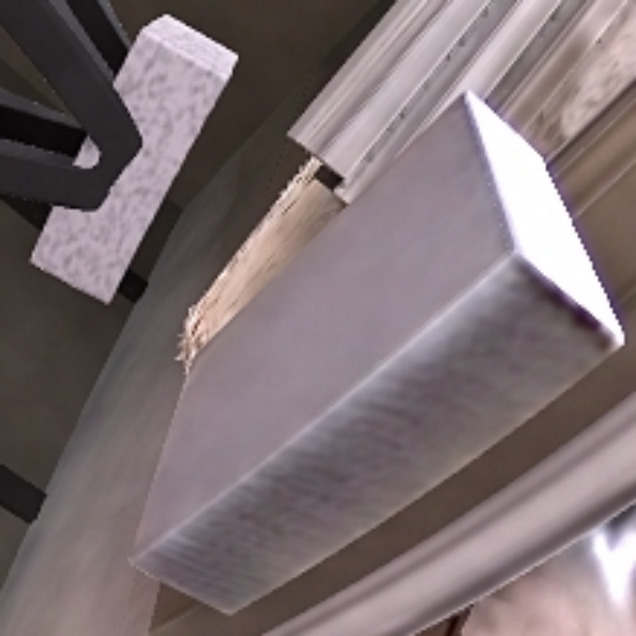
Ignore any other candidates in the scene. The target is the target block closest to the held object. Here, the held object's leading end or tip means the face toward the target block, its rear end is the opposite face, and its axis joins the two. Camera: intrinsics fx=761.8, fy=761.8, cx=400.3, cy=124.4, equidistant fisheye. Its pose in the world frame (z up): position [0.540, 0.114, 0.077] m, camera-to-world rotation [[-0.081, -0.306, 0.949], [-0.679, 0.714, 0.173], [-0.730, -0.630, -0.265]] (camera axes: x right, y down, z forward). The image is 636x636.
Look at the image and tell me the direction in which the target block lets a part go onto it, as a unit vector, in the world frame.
[0.00, 0.00, -1.00]

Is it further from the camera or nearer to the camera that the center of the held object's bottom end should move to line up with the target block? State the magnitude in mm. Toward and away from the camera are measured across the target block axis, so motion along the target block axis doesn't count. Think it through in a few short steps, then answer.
Leading end at (173, 176), target block at (298, 322)
Gap along the axis ≈ 33.4 mm
Pushed straight on, it lands at (287, 265)
Its miss has a component of 42.1 px further from the camera
Scale that way ≈ 1.36 px/mm
Offset = 42.1 / 1.36 = 31.0 mm
So: 31.0 mm nearer

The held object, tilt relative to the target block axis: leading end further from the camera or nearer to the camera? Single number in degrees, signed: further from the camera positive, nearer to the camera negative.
-4

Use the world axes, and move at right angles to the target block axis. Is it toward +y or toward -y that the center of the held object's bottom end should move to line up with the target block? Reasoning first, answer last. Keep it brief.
Move toward the bottom of the picture ≈ 8.4 mm, along [-0.43, 0.90, 0.00]
Move further from the camera ≈ -30.9 mm, along [0.90, 0.43, 0.00]
y: 8.4 × 0.9 + -30.9 × 0.43 = -5.7 mm
So: -y

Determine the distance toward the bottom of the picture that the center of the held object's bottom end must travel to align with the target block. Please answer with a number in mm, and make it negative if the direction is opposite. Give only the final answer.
8.4

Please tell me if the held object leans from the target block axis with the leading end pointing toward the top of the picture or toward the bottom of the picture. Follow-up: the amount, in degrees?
10° up

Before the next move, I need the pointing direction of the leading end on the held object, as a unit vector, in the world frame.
[0.02, -0.18, -0.98]

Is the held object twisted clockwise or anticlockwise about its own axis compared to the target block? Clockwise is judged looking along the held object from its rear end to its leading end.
Anticlockwise

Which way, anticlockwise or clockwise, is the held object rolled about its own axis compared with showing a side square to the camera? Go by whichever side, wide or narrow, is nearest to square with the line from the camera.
Clockwise
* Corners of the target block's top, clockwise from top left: (190, 354), (466, 82), (518, 248), (124, 566)
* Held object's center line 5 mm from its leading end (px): (154, 166)
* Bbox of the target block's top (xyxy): [124, 82, 518, 566]
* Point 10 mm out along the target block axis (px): (257, 292)
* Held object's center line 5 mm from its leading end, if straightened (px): (156, 162)
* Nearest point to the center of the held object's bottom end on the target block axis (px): (159, 217)
